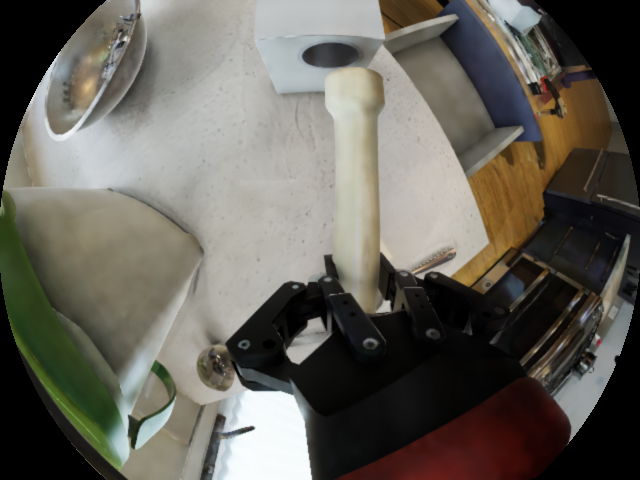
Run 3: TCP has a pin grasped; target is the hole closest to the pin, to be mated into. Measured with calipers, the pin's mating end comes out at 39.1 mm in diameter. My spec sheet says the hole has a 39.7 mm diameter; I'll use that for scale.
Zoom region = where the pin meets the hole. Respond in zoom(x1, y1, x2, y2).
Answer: zoom(200, 10, 510, 320)
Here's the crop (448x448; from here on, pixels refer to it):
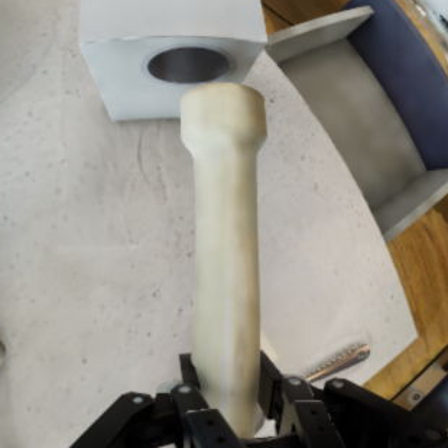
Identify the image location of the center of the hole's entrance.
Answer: x=188, y=67
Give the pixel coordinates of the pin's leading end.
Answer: x=222, y=97
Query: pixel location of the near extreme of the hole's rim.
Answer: x=185, y=47
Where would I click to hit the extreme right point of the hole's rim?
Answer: x=230, y=65
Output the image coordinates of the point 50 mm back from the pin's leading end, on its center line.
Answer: x=226, y=198
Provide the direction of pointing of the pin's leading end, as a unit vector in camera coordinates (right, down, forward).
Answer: [-0.03, -0.95, -0.30]
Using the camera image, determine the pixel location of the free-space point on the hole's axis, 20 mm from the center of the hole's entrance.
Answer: x=190, y=101
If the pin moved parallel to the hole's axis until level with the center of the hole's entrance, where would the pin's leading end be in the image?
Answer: x=219, y=63
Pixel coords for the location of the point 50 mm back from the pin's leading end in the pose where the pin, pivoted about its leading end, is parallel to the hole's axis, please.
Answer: x=227, y=198
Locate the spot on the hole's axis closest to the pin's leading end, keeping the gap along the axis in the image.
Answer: x=190, y=100
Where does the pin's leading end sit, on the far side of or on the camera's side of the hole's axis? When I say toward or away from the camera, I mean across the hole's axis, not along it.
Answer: camera's side
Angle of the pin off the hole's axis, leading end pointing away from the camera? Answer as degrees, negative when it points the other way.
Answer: 0
